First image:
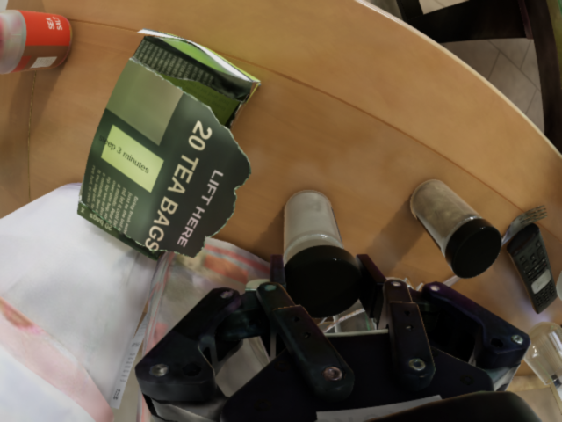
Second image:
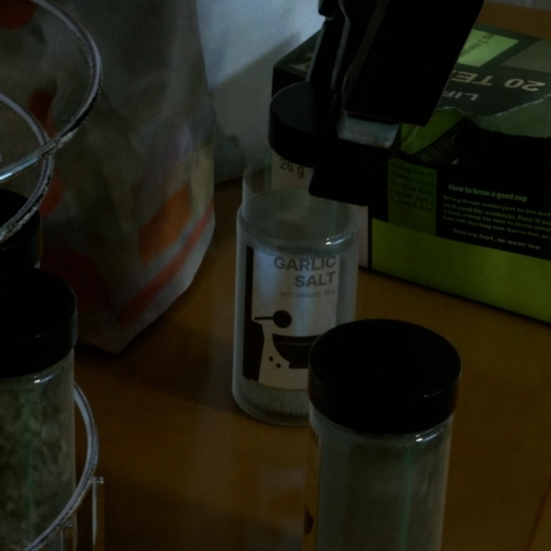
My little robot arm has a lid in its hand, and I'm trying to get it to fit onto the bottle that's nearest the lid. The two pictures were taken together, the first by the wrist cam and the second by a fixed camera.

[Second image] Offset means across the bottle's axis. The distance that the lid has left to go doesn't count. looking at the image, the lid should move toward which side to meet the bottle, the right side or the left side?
the left side

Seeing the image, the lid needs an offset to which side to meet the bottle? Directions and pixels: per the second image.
The left

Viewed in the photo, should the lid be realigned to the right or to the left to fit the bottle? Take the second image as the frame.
Left
